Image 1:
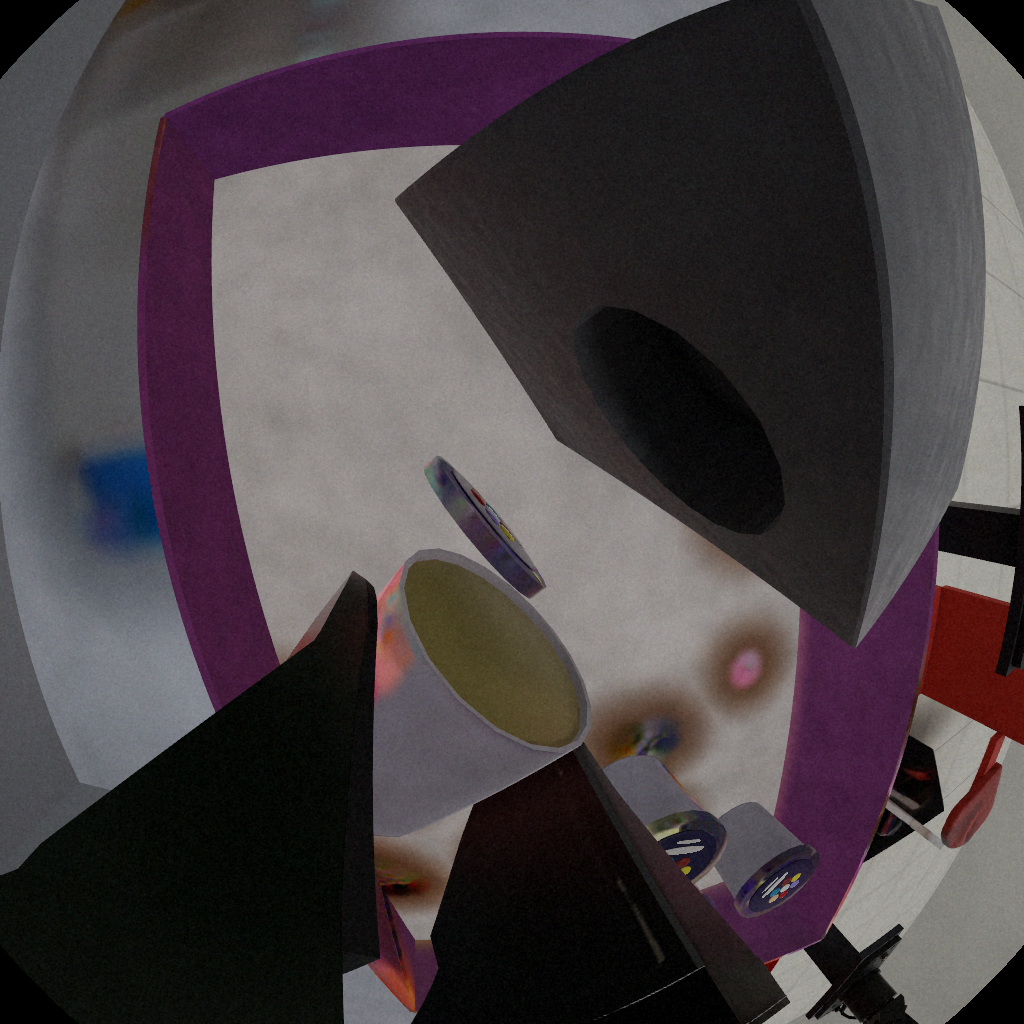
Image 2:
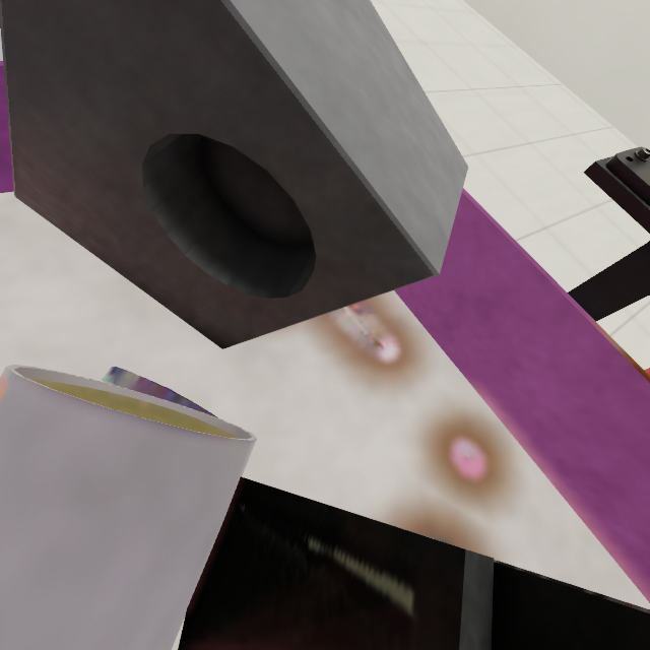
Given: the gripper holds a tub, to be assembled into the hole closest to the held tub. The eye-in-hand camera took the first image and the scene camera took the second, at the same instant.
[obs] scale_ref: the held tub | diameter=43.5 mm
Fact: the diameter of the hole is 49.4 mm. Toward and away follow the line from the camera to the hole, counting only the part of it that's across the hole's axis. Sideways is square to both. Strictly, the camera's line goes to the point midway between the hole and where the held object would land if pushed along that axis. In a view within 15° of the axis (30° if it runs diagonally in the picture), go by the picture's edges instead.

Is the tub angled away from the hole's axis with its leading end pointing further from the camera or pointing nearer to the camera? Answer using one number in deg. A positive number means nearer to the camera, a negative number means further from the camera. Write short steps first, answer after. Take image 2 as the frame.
If it were straight, the tub would be seen about 82° from end-on
It's seen about 95° from end-on
Its rear end leans 95 - 82 = 13° further from the camera, so its leading end points nearer to the camera
Final answer: 13
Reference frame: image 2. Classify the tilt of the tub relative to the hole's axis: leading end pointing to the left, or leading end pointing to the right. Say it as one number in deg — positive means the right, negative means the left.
-13
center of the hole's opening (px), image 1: (669, 428)
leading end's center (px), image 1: (504, 642)
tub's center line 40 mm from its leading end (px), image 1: (380, 746)
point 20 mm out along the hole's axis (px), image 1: (587, 502)
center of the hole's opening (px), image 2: (229, 232)
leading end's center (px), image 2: (149, 403)
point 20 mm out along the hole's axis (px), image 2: (184, 285)
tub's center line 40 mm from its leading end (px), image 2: (37, 646)
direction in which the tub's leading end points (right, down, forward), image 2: [0.30, -0.91, 0.27]
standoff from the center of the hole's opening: 46.0 mm
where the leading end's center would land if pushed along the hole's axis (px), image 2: (260, 251)
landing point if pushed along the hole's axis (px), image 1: (696, 470)
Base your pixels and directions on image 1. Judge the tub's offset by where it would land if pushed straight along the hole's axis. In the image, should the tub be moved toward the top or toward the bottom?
Top
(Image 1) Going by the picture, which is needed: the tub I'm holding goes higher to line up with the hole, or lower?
higher
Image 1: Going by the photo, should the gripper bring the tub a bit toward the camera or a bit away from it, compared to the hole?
A bit toward the camera, 3.9 mm.
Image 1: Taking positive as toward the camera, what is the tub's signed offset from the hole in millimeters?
-3.9 mm
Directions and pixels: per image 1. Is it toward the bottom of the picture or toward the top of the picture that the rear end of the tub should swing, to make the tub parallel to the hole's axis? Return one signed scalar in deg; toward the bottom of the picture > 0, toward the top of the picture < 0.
-2
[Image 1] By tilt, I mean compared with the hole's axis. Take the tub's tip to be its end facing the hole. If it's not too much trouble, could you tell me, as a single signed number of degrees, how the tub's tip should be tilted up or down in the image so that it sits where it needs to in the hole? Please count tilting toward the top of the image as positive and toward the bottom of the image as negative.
-2°
